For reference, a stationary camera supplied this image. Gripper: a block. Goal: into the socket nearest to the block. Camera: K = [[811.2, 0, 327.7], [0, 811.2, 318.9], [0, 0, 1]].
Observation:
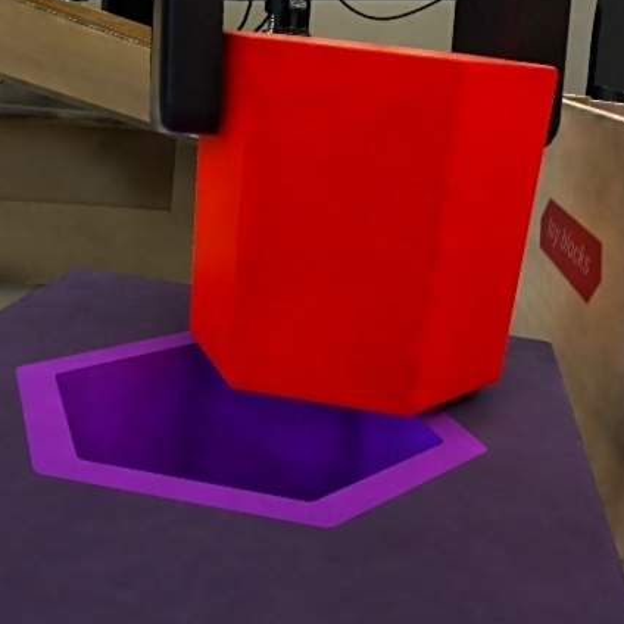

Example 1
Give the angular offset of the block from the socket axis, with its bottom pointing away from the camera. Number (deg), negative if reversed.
+1
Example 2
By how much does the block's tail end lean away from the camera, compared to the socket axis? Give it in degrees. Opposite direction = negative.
-1
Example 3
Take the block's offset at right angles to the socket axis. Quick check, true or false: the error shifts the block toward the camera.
False
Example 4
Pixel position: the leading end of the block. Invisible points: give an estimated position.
[341, 358]
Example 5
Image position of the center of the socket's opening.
[244, 407]
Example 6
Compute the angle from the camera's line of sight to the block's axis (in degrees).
67°
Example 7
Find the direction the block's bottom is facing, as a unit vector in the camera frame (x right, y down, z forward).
[-0.10, 0.93, 0.34]
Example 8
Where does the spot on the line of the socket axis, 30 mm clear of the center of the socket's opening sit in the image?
[267, 153]
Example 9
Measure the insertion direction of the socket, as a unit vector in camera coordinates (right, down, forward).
[-0.12, 0.94, 0.33]
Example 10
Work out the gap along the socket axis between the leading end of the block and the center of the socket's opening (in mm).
2.4 mm
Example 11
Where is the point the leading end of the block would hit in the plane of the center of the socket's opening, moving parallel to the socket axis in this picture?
[338, 374]
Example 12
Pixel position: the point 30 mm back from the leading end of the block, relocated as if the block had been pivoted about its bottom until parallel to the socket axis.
[370, 130]
